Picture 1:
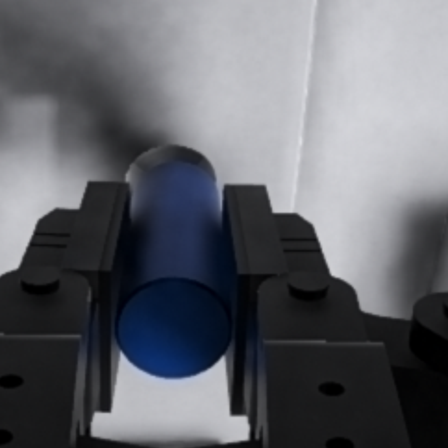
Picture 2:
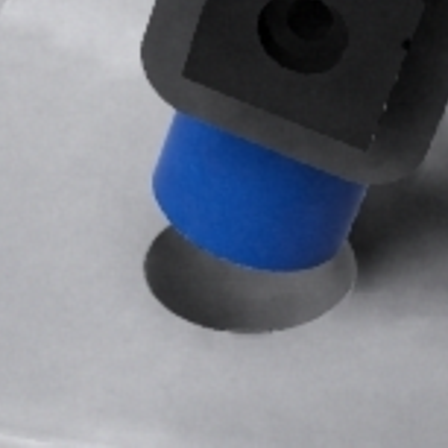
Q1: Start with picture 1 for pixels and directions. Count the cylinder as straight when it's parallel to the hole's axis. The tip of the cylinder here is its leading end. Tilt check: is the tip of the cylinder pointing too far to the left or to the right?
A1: right
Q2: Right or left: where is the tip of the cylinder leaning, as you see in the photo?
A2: right
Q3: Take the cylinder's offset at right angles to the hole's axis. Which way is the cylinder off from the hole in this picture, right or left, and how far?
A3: Right, 0.7 mm
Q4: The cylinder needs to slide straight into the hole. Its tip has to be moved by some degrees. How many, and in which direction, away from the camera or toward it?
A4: 17 degrees, toward the camera.
